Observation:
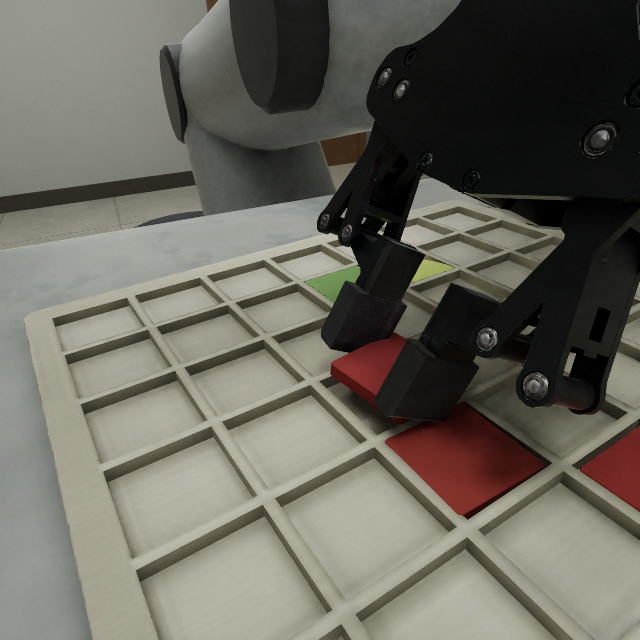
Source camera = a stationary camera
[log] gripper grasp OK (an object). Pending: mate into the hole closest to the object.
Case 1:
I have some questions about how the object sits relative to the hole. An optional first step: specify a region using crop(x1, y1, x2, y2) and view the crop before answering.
crop(280, 280, 520, 520)
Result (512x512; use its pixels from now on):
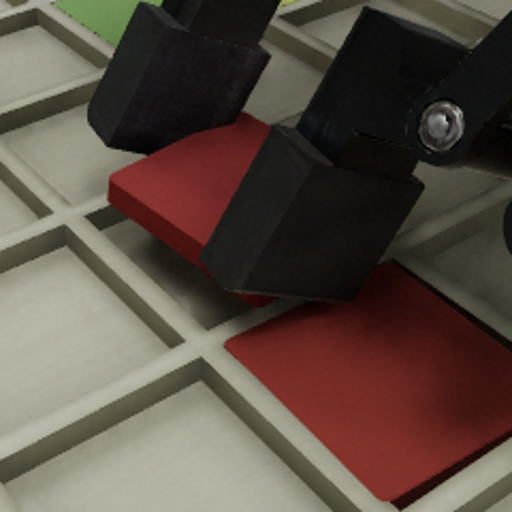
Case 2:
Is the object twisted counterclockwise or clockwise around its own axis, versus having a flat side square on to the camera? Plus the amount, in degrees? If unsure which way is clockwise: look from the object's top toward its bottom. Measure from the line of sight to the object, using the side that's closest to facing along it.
Clockwise, 36°
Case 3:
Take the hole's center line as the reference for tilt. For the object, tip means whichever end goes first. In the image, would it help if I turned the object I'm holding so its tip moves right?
Yes
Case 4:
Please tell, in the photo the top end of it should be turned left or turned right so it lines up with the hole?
left
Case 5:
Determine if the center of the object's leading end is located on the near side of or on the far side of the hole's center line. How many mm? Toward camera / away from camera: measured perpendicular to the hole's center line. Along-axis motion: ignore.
Near side, 0.1 mm
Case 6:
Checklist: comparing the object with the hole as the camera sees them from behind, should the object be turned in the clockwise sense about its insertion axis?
Yes
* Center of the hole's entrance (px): (225, 230)
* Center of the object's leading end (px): (247, 210)
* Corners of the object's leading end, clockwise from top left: (103, 199), (238, 132), (391, 222), (258, 310)
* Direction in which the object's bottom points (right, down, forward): [-0.05, 0.86, 0.51]
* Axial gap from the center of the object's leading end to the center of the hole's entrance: 3.4 mm
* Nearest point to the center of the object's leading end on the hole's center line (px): (226, 209)
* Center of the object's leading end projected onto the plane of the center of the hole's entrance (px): (246, 232)
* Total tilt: 6°
